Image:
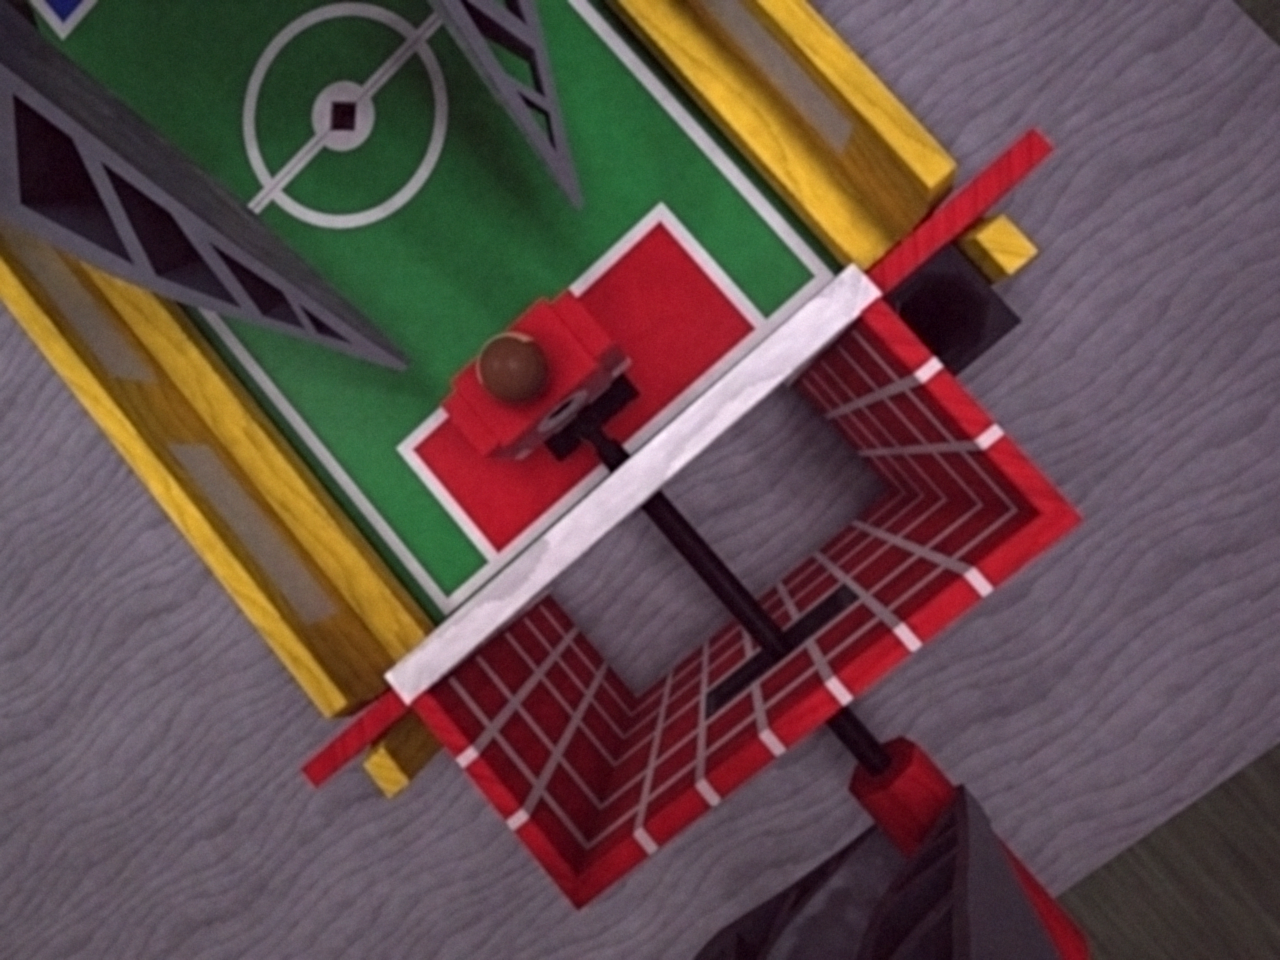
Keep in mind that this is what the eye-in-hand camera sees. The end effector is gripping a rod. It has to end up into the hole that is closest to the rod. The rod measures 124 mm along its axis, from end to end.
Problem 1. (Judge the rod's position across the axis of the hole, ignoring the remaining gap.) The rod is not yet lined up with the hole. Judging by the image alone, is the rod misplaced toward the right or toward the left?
Toward the right
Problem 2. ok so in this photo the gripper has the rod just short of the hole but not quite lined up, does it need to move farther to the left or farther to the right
farther to the left
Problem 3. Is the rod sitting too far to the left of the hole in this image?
No
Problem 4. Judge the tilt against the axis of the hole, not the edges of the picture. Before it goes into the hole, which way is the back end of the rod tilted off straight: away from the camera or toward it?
The back end is tilted 4° toward the camera.
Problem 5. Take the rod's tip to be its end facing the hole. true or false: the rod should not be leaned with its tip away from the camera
true
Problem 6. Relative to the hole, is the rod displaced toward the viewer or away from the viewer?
Away from the viewer
